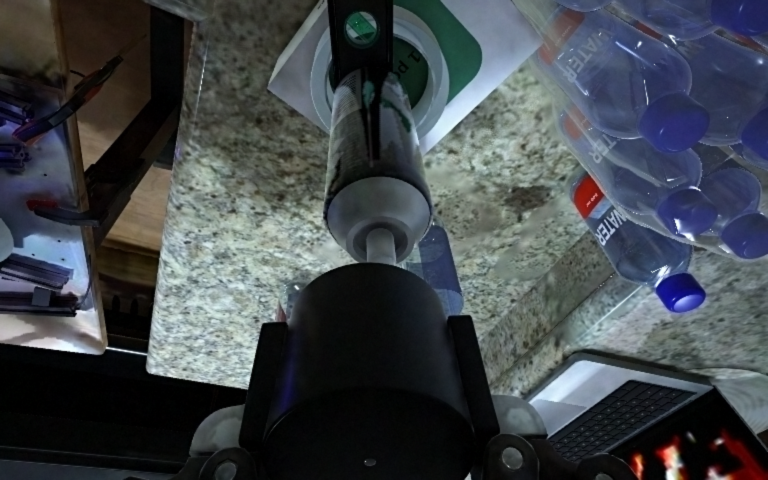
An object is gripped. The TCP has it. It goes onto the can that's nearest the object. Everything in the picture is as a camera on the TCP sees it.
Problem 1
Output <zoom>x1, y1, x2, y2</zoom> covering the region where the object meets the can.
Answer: <zoom>150, 210, 420, 480</zoom>
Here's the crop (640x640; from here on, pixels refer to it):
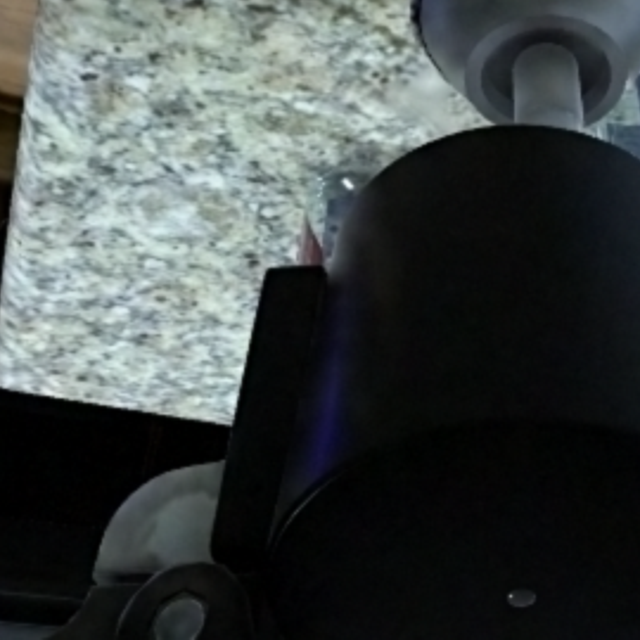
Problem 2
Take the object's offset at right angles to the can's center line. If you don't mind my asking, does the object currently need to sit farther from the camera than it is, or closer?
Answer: farther
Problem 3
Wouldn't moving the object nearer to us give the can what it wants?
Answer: No
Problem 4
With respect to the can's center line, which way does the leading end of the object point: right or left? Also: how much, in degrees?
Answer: 0 deg
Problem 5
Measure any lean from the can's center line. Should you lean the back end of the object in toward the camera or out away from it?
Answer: away
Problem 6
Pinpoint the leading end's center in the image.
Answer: (517, 276)
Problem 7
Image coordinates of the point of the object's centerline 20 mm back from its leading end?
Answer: (519, 385)
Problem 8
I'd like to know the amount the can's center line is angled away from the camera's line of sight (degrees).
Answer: 45
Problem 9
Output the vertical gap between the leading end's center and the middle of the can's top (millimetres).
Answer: 36
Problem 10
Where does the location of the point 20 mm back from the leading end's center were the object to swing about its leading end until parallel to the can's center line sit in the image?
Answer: (521, 405)
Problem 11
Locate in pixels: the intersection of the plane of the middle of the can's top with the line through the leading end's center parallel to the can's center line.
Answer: (512, 99)
